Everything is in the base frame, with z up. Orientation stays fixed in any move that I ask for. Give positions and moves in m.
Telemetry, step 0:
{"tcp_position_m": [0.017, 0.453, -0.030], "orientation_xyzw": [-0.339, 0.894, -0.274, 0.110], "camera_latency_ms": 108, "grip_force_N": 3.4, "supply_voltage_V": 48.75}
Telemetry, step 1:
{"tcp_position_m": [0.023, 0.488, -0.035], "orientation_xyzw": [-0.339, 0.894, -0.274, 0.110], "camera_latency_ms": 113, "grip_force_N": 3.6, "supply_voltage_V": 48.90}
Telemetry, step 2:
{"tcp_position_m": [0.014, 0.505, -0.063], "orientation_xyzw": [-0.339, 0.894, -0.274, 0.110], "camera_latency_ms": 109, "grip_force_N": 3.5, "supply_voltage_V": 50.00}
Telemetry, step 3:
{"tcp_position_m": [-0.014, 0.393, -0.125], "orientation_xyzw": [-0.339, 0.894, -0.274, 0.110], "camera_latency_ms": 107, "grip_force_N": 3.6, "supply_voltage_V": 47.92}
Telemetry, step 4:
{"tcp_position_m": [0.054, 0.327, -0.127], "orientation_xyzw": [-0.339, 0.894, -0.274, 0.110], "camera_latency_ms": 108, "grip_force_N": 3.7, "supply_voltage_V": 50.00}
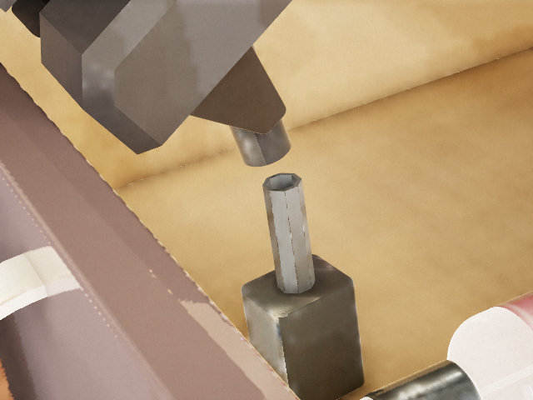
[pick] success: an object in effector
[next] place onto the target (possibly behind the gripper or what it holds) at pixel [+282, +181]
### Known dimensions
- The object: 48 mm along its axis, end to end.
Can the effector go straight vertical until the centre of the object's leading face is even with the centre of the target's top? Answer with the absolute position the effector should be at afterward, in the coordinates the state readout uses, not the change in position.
[0.054, 0.327, -0.134]
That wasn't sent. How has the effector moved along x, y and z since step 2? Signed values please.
[0.040, -0.178, -0.064]
